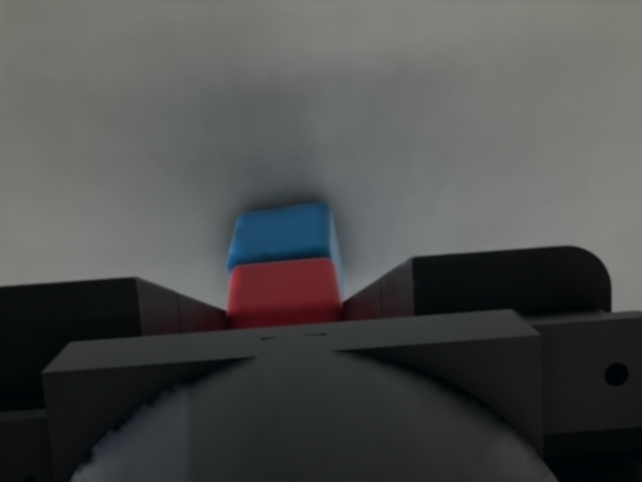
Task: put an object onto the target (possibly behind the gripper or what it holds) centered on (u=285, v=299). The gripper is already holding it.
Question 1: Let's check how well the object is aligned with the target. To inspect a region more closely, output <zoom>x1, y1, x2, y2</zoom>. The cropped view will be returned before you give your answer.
<zoom>200, 230, 390, 420</zoom>
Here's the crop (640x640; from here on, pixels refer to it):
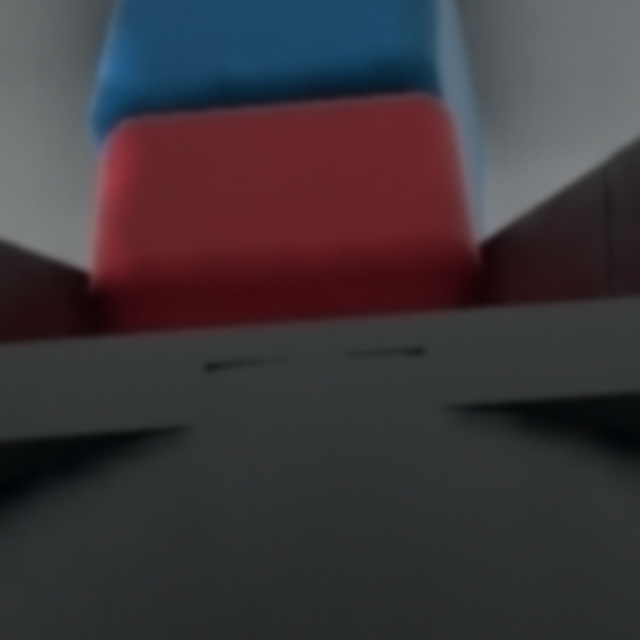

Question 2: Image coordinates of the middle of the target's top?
(289, 232)

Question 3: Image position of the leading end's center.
(292, 257)

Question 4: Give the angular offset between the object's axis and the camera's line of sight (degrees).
28°

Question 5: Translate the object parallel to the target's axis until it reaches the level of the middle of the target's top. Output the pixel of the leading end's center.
(296, 213)

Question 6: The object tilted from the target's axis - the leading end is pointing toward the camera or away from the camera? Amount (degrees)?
away, 8°

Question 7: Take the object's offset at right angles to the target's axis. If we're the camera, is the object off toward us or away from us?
toward us

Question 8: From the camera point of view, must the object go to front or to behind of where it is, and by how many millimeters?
To behind, 1.8 mm

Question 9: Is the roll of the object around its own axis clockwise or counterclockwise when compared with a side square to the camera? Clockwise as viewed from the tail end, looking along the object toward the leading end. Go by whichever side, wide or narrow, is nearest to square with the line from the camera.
counterclockwise

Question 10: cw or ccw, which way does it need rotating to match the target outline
ccw

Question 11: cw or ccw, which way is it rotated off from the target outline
cw

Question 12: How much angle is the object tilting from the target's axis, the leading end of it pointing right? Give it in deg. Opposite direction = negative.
-4

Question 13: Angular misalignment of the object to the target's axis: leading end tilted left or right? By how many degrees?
left, 4°

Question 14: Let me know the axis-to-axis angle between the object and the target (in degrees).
9°
